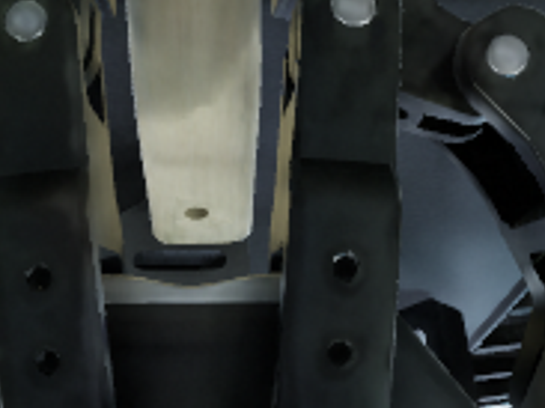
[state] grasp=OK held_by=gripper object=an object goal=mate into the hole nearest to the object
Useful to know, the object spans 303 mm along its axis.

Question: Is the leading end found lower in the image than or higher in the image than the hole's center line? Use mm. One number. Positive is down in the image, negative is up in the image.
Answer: -5.2
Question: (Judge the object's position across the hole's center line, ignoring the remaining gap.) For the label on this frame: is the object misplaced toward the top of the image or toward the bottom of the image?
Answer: Top
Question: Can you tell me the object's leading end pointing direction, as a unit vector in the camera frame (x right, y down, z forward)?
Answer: [0.00, 0.65, 0.76]
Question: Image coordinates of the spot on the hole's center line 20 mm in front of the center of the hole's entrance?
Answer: (190, 250)
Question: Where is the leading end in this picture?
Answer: (202, 236)
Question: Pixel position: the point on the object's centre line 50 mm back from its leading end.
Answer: (198, 135)
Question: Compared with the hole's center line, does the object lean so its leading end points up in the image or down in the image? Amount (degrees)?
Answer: Down, 18 degrees
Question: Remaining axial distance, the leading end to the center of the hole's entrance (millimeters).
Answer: Can't tell exactly from nearly end-on: probably 6 to 32 mm. A side view would help.
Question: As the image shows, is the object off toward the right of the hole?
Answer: Yes
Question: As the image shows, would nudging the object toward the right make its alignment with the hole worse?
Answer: Yes
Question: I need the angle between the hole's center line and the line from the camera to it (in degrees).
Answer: 11 degrees
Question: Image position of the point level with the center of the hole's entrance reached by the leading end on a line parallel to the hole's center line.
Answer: (194, 243)
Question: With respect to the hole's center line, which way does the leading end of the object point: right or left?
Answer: Right
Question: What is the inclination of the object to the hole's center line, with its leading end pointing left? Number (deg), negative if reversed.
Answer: -11
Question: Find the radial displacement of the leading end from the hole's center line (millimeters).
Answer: 6.7 mm
